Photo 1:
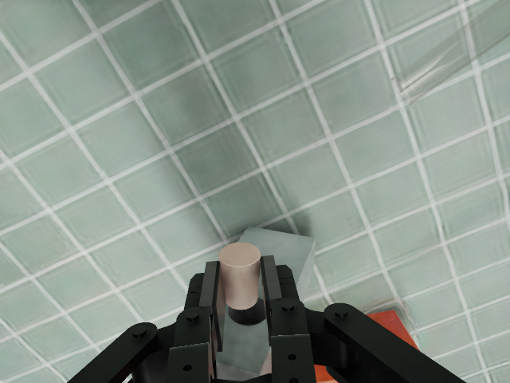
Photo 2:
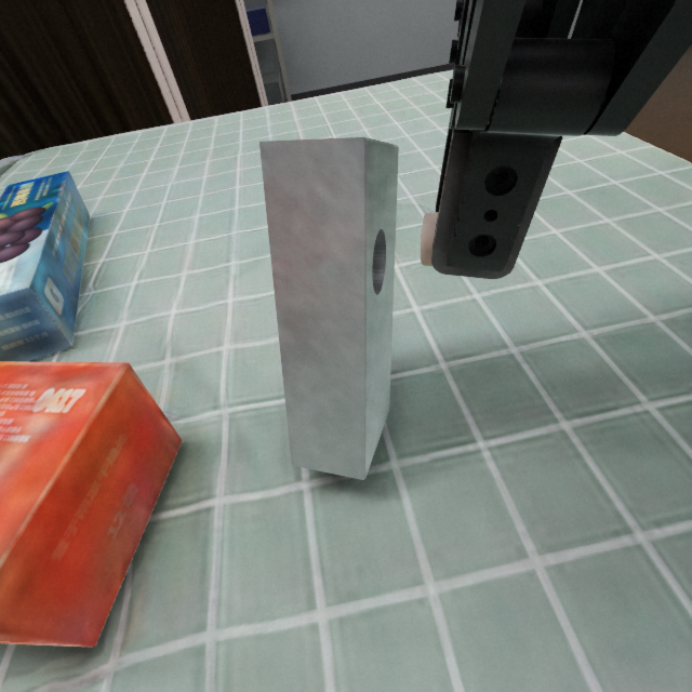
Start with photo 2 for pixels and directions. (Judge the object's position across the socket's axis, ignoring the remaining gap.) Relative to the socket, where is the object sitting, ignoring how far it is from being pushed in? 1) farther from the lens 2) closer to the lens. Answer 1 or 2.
2
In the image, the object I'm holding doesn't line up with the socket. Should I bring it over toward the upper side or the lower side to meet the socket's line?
lower
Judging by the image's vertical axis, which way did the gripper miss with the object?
Up
